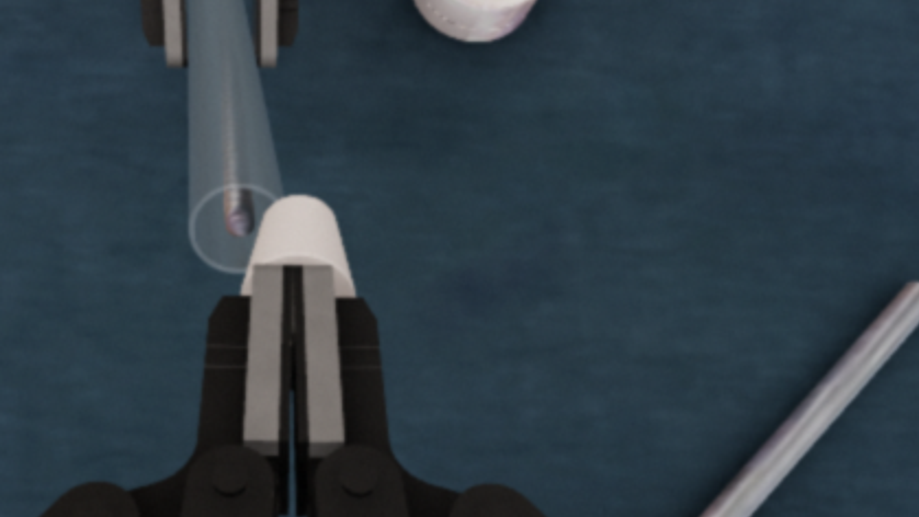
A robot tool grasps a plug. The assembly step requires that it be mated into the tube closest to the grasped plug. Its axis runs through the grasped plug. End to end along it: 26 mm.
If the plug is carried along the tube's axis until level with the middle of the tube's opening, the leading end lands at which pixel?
(296, 214)
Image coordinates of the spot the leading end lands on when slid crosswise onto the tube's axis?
(241, 242)
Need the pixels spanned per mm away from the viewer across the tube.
4.3
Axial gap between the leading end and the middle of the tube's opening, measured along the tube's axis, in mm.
5.4 mm
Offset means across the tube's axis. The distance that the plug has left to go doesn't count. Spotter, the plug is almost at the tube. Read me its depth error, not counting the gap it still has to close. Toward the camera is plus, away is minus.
+1.5 mm
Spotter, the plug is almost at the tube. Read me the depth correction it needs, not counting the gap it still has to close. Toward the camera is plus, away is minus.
-1.5 mm
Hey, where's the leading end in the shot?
(299, 226)
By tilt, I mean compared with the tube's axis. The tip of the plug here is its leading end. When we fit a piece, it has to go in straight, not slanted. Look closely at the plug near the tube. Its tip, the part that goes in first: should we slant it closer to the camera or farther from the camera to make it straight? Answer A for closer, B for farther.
B
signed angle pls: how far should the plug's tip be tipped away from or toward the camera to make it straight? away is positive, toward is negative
+4.3°
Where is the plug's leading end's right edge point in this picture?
(337, 222)
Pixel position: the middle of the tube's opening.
(239, 230)
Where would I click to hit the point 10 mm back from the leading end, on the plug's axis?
(298, 253)
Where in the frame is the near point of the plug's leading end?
(293, 193)
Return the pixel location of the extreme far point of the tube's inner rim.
(247, 269)
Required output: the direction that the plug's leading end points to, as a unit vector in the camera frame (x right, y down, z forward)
[0.01, -0.61, 0.79]
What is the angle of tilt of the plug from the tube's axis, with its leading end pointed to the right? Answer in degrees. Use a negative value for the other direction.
+7.5
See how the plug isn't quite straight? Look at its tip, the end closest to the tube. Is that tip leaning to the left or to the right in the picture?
Right
